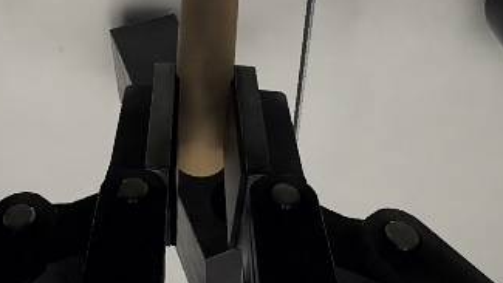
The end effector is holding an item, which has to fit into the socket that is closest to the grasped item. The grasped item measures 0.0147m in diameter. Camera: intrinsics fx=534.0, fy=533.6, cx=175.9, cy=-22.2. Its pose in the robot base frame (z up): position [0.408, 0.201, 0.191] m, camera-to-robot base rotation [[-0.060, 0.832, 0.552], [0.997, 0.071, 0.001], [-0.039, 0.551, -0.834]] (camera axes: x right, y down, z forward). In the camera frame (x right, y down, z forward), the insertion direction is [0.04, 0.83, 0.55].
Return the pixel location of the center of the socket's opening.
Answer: (236, 200)
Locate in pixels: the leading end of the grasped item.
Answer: (199, 154)
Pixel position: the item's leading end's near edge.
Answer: (198, 176)
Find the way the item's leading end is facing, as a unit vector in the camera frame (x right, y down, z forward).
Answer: [-0.03, 0.88, 0.48]
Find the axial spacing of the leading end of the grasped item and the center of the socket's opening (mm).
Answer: 27 mm
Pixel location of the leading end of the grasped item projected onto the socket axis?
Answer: (238, 141)
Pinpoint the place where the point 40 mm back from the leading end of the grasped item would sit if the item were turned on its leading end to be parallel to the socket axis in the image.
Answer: (196, 38)
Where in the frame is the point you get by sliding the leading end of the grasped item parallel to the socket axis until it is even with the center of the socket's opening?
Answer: (201, 213)
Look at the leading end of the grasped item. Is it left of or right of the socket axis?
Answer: Left
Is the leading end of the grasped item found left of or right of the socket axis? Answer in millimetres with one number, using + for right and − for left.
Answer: -10
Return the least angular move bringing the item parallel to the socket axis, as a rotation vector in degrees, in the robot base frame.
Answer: [-1, 5, 4]
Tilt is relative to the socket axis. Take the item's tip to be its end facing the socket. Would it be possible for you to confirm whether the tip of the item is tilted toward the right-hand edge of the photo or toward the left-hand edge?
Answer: It is tilted toward the left-hand edge.
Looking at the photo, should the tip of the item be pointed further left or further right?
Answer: It should be pointed further right.
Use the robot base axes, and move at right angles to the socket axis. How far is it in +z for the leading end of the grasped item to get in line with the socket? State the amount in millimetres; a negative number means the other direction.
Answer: -4
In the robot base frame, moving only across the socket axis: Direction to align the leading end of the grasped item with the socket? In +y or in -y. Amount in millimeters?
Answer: +y, 10 mm
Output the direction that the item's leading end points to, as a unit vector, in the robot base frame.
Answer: [1.00, 0.04, 0.09]
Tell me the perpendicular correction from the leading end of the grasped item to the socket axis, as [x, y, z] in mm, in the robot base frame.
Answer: [-1.1, 10.5, -4.2]
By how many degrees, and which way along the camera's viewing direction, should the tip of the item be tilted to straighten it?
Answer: 5° away from the camera
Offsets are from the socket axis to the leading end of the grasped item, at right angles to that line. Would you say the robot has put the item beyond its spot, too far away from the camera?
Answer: No
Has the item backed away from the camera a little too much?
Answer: No
